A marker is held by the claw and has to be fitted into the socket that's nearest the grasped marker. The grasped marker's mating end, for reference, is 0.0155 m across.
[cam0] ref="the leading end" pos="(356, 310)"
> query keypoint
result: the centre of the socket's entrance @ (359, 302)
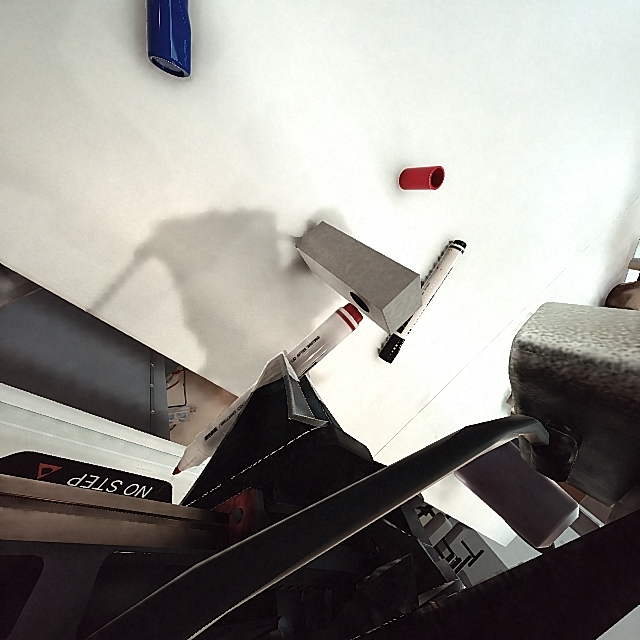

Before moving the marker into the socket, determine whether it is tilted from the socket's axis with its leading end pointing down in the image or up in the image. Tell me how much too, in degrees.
Down, 1°

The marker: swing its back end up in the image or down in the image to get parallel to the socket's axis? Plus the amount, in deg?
Down, 1°

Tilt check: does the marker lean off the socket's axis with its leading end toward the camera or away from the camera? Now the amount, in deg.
Toward, 1°

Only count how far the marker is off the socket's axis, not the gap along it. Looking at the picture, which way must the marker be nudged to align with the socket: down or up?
Up

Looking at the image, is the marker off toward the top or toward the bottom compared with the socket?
It's off toward the bottom of the image.

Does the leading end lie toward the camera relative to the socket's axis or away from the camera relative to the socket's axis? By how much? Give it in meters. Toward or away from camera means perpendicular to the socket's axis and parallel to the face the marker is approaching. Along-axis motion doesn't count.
Hard to tell from this view: somewhere between 0.0050 m toward and 0.0060 m away. I'd look again from closer, or from another side.
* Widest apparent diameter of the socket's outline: 28 px
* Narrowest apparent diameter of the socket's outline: 6 px
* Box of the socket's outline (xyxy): [349, 291, 369, 312]
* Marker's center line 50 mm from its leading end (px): (290, 369)
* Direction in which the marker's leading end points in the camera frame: [0.75, -0.66, 0.04]
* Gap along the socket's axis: 0.0050 m
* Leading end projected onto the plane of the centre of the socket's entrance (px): (363, 304)
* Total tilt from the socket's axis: 1°
